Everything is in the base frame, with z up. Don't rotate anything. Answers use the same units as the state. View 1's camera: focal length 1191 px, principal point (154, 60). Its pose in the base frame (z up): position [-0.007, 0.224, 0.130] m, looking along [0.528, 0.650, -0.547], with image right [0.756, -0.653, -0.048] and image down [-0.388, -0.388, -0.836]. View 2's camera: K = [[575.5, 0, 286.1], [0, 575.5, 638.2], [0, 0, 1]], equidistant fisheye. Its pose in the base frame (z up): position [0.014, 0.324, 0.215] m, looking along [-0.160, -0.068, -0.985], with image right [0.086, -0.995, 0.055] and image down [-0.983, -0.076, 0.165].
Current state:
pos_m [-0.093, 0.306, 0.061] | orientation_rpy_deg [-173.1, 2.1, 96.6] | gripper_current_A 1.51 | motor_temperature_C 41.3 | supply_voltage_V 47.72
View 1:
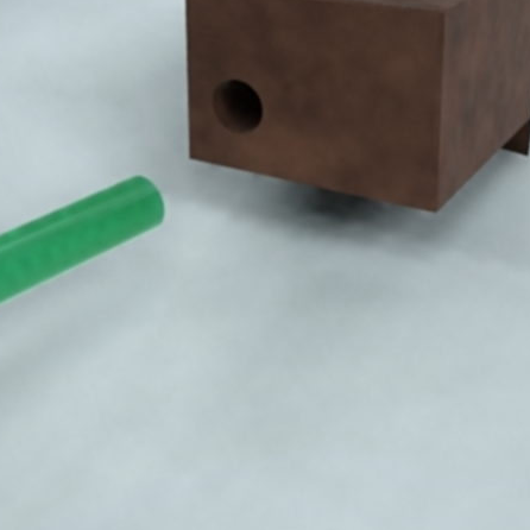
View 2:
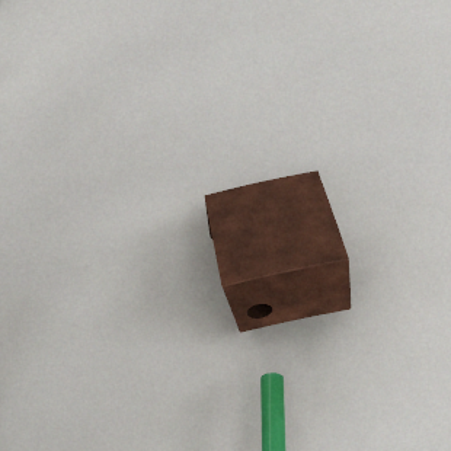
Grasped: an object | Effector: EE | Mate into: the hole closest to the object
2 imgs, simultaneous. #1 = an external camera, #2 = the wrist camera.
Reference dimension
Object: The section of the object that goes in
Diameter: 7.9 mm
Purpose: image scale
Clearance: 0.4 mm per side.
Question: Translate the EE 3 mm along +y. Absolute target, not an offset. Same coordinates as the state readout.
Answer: [-0.093, 0.309, 0.061]
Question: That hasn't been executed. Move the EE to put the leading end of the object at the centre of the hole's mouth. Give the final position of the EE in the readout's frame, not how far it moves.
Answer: [-0.069, 0.312, 0.062]
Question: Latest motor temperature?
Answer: 41.3 C
